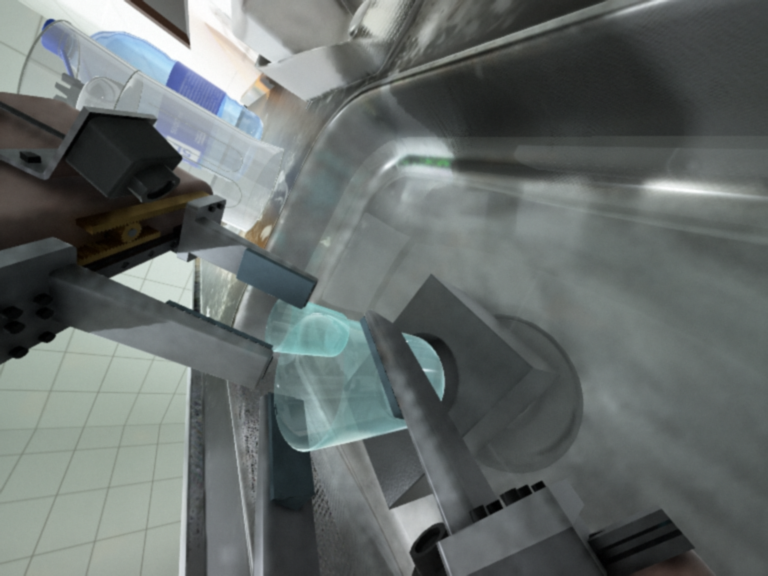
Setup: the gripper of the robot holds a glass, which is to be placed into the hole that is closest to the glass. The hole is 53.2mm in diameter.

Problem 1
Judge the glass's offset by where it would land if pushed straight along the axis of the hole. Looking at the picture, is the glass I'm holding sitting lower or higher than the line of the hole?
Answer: lower
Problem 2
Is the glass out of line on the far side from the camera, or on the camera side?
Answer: On the far side from the camera, 4.0 mm.
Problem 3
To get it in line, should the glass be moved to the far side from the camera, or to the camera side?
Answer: To the camera side, 4.0 mm.
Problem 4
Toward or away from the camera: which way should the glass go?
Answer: Toward the camera
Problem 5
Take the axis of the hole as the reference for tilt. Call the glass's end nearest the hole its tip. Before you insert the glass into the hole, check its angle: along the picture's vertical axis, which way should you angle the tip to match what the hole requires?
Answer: Down
